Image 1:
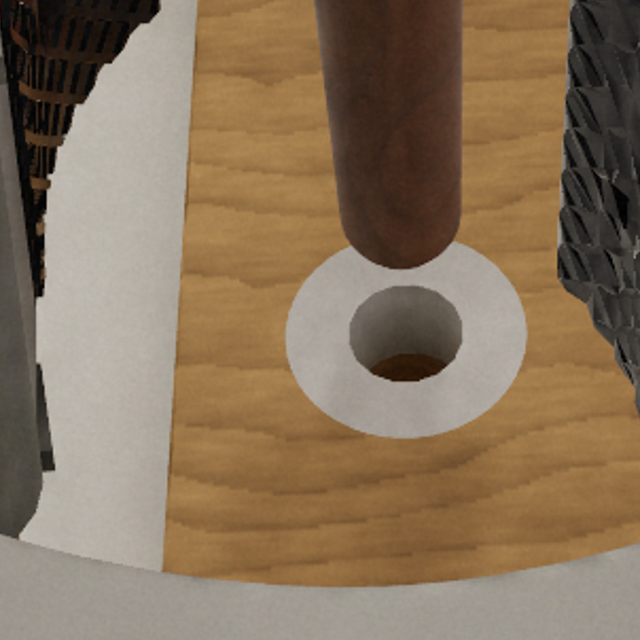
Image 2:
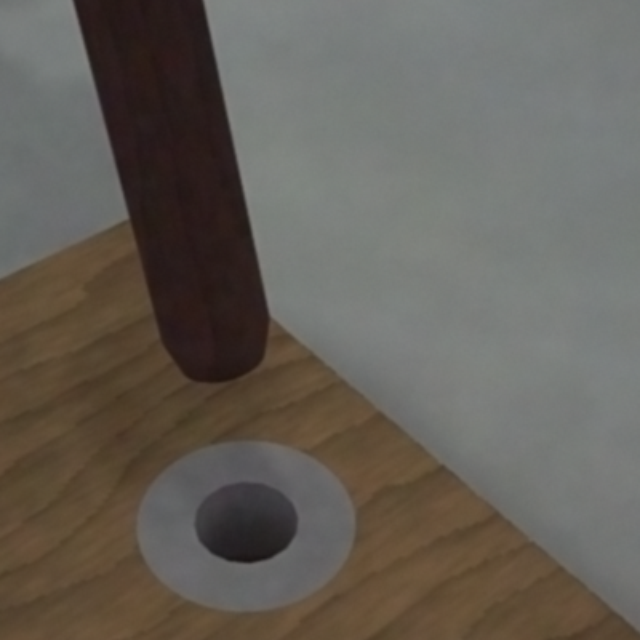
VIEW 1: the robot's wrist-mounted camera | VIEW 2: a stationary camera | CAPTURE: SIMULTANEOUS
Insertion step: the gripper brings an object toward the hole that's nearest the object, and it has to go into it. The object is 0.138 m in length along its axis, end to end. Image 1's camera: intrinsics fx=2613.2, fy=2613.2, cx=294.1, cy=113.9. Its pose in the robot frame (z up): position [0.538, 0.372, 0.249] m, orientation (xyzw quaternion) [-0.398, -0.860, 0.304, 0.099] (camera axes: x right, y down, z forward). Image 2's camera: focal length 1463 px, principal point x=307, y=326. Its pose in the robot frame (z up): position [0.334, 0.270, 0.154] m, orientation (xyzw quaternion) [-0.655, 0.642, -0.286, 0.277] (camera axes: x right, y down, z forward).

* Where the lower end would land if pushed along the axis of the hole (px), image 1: x=410, y=357
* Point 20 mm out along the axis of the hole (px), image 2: x=244, y=394
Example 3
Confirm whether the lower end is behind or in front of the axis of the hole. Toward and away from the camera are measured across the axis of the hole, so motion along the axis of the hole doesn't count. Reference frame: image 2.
Behind
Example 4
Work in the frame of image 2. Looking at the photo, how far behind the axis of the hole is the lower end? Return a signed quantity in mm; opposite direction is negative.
+2.0
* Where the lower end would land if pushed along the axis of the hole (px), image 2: x=227, y=508
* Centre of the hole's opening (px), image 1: x=405, y=333
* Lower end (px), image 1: x=401, y=225
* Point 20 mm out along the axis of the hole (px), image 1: x=397, y=218
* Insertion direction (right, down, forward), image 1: [0.07, 0.60, 0.80]
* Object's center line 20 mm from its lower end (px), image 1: x=396, y=147
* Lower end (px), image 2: x=223, y=360
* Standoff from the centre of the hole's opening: 22.9 mm
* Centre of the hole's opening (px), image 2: x=246, y=521
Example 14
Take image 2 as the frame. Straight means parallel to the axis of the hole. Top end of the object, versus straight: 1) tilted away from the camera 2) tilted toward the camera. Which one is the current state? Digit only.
1
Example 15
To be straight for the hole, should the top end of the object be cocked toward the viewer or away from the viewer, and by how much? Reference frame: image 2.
Toward the viewer, 12°
